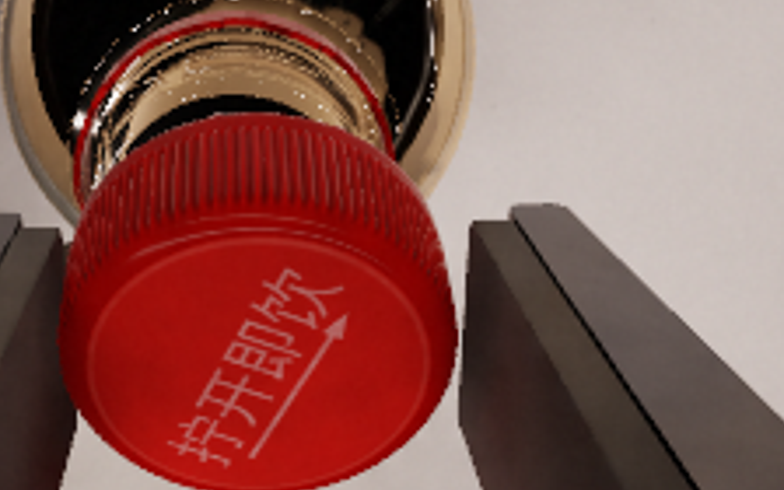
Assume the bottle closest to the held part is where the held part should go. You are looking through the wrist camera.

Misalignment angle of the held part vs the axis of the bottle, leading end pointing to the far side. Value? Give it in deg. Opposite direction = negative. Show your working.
If it were straight, the held part would be seen about 22° from end-on
It's seen about 38° from end-on
Its back end leans 38 - 22 = 16° to the far side, so its leading end points to the near side
=> -16
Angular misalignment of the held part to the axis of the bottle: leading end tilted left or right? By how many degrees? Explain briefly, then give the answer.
Leading end at (255, 269)
10 mm back along its center line: (257, 351)
If it were straight, that would be at (256, 321)
The difference has a component of 1.1 px right
At about 13.55 px/mm, that's 1.1 / 13.55 = 0.1 mm
Its back end leans asin(0.1 / 10) = 1° that way, so its leading end points left
=> 1° left
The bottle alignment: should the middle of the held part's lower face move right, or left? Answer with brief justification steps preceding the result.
Leading end at (255, 269), bottle at (234, 223)
Gap along the axis ≈ 4.2 mm
Pushed straight on, it lands at (254, 250)
Its miss has a component of 20.7 px right
Scale that way ≈ 11.86 px/mm
Offset = 20.7 / 11.86 = 1.7 mm
=> left
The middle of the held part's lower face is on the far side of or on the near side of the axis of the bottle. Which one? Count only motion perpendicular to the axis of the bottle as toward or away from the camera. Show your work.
Leading end at (255, 269), bottle at (234, 223)
Gap along the axis ≈ 4.2 mm
Pushed straight on, it lands at (254, 250)
Its miss has a component of 27.4 px to the far side
Scale that way ≈ 11.11 px/mm
Offset = 27.4 / 11.11 = 2.5 mm
=> far side
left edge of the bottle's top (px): (83, 223)
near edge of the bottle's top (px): (233, 73)
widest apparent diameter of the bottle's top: 299 px
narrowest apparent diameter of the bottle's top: 279 px
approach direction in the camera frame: [0.00, -0.39, 0.92]
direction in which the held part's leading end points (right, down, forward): [-0.01, -0.62, 0.78]
